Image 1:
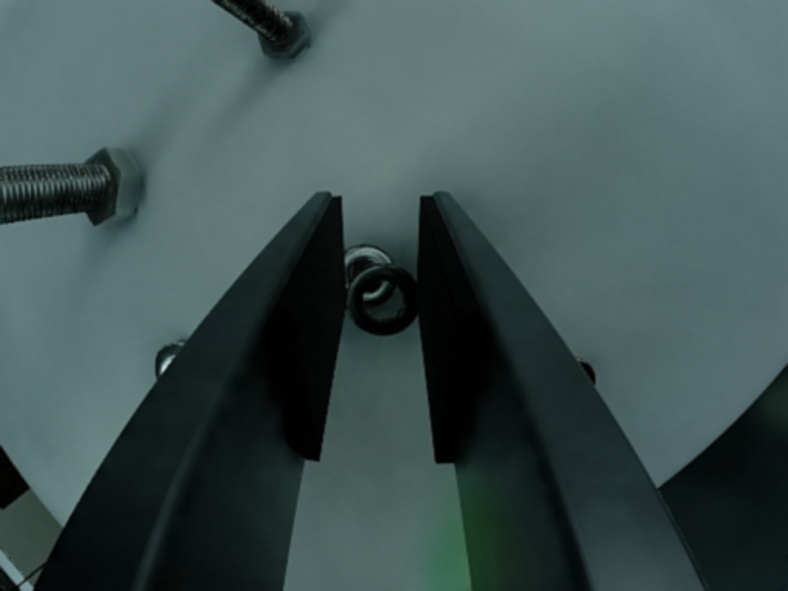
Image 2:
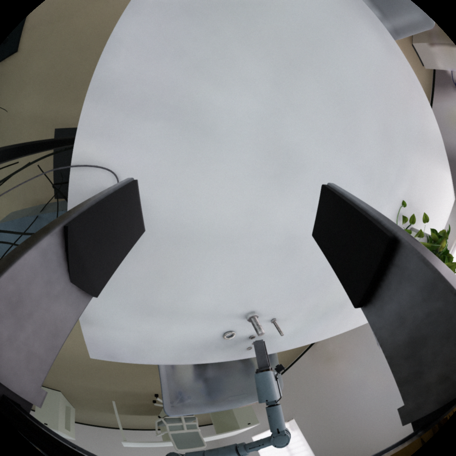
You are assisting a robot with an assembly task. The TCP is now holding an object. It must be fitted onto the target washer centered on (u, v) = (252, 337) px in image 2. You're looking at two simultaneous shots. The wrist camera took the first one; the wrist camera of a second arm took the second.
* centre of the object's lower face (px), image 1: (383, 298)
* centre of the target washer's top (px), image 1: (364, 277)
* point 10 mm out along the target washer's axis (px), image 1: (356, 284)
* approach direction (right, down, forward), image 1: [0.17, -0.25, 0.95]
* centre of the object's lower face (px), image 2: (254, 342)
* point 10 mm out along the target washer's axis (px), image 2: (253, 340)
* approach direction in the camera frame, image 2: [-0.30, -0.43, 0.85]
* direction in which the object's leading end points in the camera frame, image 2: [-0.37, -0.56, 0.74]
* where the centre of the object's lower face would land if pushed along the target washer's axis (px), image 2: (252, 339)
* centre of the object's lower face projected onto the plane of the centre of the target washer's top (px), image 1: (392, 286)
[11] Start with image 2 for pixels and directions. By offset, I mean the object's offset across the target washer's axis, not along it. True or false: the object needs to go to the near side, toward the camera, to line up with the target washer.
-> True
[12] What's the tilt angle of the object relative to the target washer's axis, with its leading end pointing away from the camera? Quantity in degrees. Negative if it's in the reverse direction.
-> -10
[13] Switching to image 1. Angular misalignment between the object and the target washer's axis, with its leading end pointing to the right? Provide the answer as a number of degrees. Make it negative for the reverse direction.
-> -10
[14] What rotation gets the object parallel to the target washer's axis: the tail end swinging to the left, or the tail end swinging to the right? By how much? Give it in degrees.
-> 10° left
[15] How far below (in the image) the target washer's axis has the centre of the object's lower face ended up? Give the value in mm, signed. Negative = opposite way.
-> 2.6
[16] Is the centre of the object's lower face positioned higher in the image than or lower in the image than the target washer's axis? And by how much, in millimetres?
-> 2.6 mm lower
